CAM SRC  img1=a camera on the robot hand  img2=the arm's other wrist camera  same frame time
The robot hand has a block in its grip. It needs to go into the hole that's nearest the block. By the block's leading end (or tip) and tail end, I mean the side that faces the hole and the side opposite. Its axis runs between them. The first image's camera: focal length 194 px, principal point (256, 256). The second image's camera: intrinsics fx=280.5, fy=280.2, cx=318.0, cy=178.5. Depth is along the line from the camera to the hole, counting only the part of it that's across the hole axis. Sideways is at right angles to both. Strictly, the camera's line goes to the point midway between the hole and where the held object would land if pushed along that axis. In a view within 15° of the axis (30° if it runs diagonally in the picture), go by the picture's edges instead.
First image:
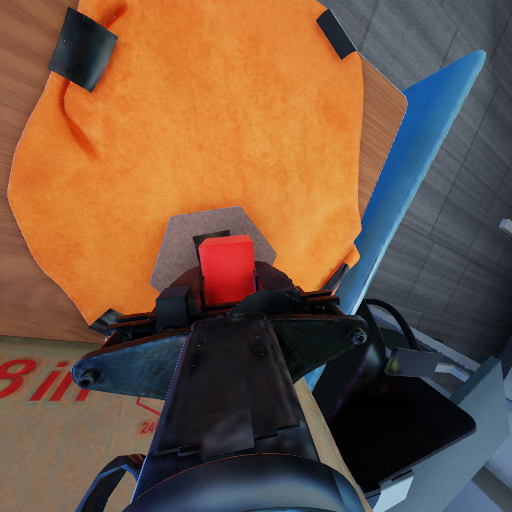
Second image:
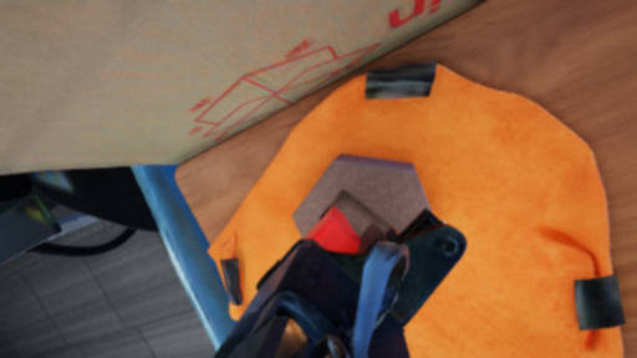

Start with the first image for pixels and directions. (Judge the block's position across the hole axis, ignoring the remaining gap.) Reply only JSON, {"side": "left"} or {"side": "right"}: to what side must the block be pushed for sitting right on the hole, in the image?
{"side": "left"}
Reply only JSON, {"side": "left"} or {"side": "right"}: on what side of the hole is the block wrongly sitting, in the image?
{"side": "right"}
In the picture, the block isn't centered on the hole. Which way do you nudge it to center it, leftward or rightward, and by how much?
Leftward, 5 mm
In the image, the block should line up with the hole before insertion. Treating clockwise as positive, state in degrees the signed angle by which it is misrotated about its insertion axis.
+4°
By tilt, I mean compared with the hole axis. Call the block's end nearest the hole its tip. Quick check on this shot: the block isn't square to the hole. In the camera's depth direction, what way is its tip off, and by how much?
Away from the camera, 5°
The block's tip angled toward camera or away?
away
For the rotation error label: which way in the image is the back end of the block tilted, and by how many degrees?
Left, 10°
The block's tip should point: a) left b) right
a
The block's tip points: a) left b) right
b
